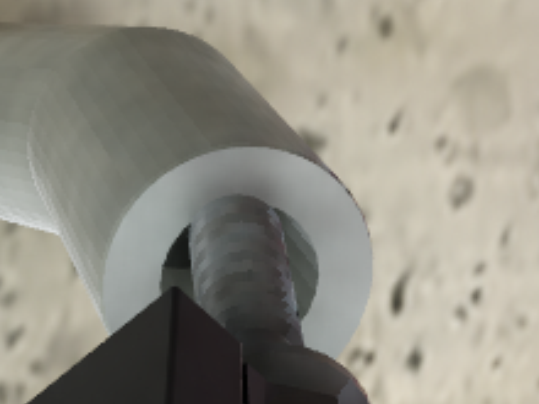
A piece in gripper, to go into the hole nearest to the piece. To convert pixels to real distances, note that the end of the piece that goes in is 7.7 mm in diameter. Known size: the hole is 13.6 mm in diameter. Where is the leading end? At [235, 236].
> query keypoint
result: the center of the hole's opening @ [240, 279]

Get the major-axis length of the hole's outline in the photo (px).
164
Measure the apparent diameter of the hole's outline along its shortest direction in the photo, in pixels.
148
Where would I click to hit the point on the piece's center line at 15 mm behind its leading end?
[249, 329]
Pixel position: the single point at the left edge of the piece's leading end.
[188, 237]
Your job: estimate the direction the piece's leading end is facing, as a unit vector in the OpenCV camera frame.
[-0.12, -0.40, 0.91]
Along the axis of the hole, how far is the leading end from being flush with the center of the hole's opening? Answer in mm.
1.9 mm
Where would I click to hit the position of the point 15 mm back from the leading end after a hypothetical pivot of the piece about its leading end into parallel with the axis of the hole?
[281, 299]
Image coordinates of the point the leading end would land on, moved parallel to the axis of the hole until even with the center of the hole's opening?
[230, 229]
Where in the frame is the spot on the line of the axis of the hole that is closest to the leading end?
[245, 287]
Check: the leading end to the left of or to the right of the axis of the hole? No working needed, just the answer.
left
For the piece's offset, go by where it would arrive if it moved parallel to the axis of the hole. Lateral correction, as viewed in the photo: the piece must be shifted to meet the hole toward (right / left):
Right
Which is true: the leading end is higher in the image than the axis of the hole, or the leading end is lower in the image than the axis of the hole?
higher
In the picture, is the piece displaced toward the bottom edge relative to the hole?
No
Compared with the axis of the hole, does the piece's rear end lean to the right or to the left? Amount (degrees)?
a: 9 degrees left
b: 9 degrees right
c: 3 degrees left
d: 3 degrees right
a
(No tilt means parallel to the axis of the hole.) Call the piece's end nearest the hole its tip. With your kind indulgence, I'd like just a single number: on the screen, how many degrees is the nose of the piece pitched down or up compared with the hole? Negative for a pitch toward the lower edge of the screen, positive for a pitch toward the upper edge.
+9°
